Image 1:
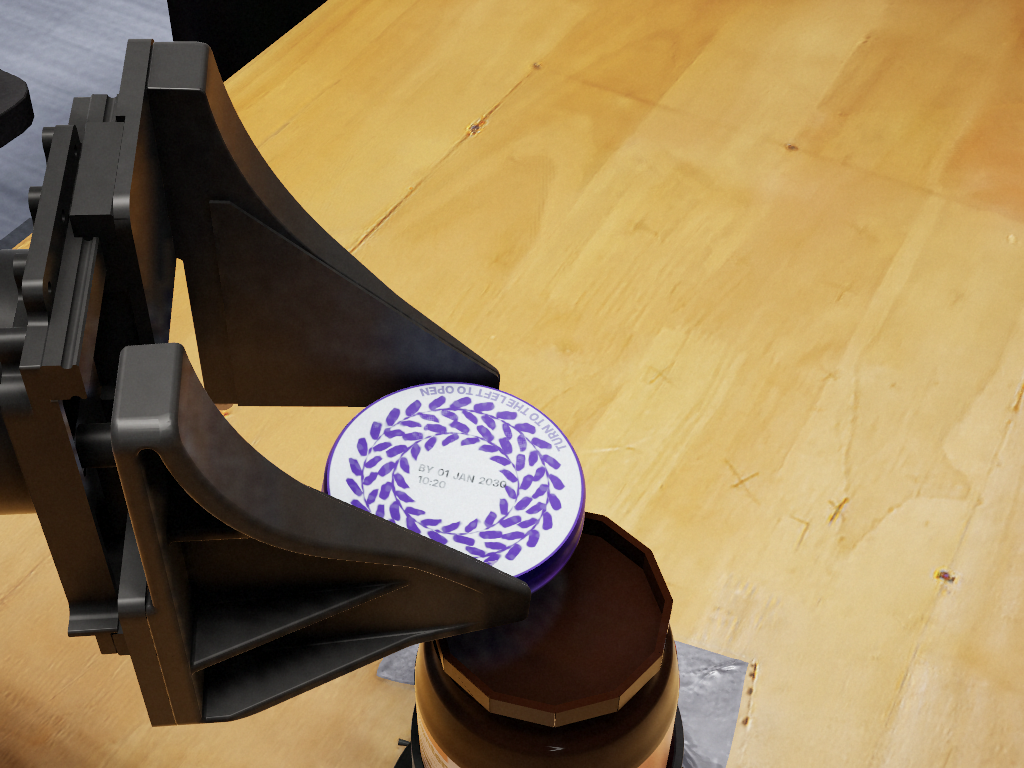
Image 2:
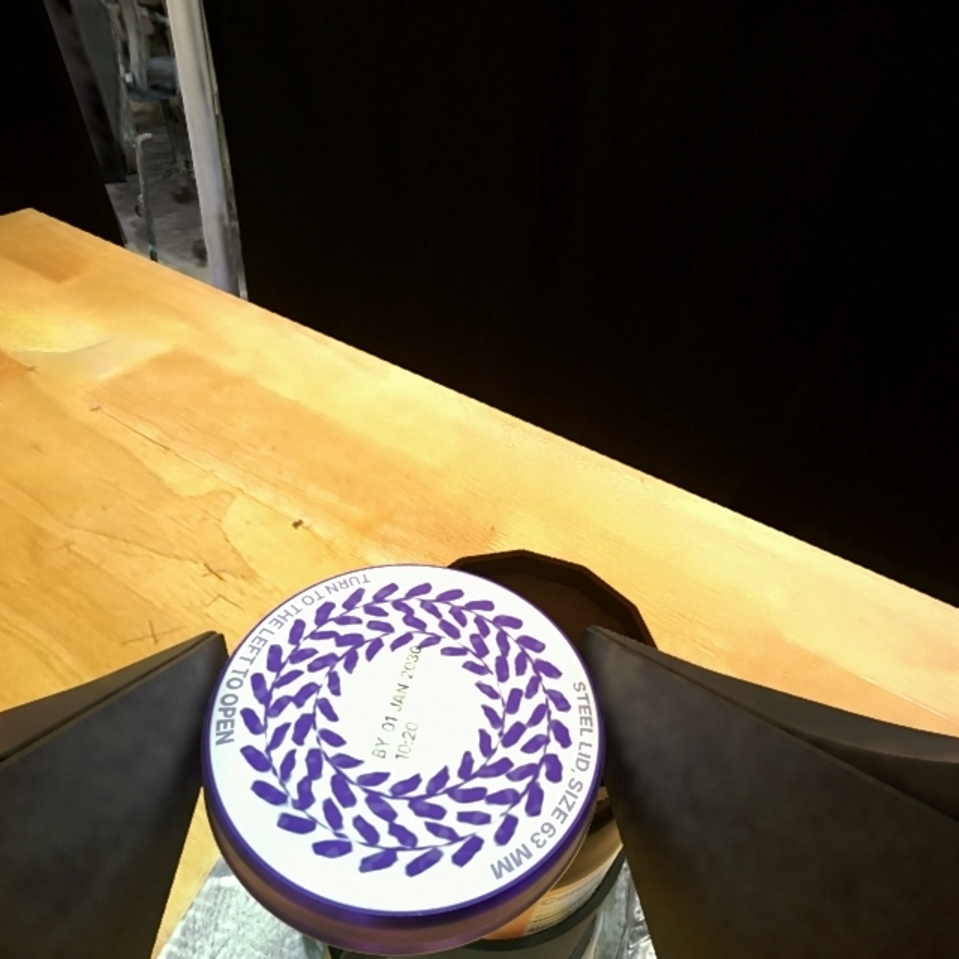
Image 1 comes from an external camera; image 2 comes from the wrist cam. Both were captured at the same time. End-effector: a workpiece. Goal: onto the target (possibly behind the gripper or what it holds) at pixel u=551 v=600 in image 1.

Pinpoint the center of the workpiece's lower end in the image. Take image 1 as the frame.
(453, 499)

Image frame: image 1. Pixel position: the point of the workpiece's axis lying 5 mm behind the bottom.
(455, 488)

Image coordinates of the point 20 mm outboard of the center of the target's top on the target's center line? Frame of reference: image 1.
(553, 554)

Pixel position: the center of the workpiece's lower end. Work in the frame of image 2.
(408, 731)

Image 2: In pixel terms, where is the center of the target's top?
(526, 654)

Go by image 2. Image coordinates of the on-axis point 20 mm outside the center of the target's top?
(539, 598)

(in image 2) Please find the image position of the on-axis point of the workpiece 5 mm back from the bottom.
(409, 715)

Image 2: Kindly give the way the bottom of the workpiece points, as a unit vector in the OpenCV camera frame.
[-0.10, 0.79, 0.60]

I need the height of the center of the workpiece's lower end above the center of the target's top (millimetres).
11.6 mm

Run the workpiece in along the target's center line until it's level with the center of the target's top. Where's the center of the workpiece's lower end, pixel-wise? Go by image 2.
(408, 761)

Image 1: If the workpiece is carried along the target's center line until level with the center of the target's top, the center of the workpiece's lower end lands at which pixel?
(455, 526)

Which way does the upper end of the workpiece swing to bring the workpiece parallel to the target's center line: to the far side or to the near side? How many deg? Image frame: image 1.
Far side, 1°

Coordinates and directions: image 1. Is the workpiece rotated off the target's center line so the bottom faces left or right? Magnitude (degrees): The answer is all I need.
Left, 6°

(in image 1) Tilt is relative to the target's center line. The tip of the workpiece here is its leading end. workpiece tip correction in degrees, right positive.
6

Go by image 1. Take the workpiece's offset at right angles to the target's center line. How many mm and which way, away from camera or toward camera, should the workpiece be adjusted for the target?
23.0 mm toward the camera.

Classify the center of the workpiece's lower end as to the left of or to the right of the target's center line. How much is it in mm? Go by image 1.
Left, 24.2 mm

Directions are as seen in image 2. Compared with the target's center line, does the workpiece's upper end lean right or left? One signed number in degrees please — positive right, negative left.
0
